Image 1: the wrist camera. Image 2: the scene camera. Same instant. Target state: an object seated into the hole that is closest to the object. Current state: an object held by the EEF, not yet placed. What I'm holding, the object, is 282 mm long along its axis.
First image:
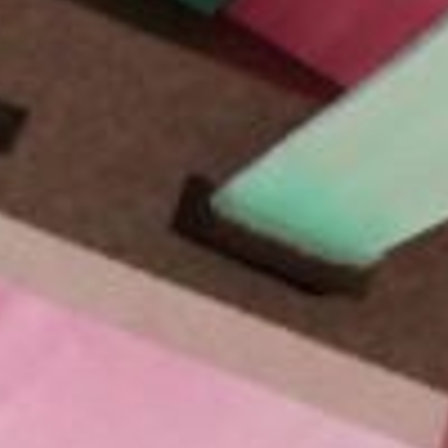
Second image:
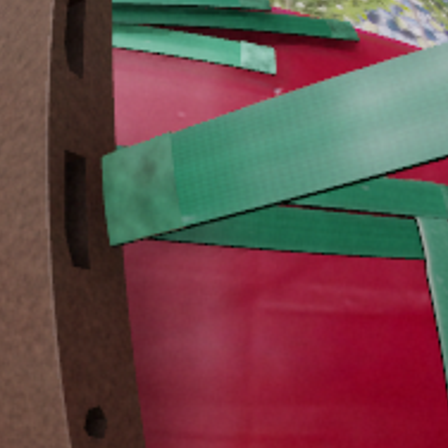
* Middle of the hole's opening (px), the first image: (274, 244)
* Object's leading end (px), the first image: (286, 233)
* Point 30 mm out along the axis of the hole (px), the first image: (338, 199)
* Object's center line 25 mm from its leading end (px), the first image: (321, 212)
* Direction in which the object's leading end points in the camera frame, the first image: [-0.26, 0.22, 0.94]
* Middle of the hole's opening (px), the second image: (76, 208)
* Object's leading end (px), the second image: (106, 200)
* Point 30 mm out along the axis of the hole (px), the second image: (238, 170)
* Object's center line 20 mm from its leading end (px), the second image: (211, 167)
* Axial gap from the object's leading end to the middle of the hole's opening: 7 mm
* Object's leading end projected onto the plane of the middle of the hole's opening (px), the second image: (76, 207)
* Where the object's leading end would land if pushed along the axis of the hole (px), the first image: (273, 243)

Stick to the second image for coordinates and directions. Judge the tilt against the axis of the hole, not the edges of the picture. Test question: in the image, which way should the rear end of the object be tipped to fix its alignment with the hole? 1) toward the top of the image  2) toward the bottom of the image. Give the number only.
2

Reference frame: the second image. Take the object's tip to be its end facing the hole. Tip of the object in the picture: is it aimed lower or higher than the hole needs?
lower

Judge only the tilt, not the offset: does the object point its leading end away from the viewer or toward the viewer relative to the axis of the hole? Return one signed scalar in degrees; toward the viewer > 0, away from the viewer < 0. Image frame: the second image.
-4

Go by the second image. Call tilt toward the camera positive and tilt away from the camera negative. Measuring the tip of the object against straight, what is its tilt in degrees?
-4°

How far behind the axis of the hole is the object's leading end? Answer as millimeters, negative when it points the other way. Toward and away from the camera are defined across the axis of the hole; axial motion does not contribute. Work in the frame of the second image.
0

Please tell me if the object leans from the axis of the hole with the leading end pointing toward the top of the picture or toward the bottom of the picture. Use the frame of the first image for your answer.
Up

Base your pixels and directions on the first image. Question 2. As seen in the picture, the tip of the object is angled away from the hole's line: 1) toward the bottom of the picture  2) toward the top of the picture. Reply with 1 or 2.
2
